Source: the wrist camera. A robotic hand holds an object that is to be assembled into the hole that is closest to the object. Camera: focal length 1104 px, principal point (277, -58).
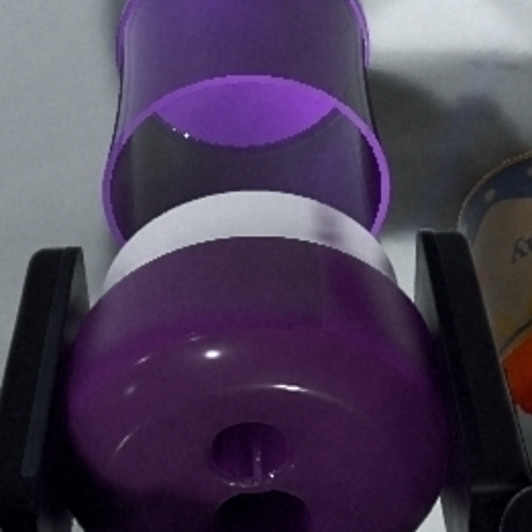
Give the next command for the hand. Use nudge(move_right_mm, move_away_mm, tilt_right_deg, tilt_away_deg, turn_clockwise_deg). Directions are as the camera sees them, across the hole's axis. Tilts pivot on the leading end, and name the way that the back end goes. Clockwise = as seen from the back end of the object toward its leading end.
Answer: nudge(-0.2, -0.5, 0, 1, 0)
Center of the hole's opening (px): (246, 195)
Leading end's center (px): (251, 311)
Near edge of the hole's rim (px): (243, 81)
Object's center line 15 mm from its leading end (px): (253, 402)
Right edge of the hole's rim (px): (382, 191)
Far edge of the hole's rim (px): (249, 297)
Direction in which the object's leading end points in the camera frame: [-0.04, -0.43, 0.90]
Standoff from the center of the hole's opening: 23.1 mm
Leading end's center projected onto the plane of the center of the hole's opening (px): (248, 197)
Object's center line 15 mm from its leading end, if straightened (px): (253, 404)
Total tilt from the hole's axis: 1 deg
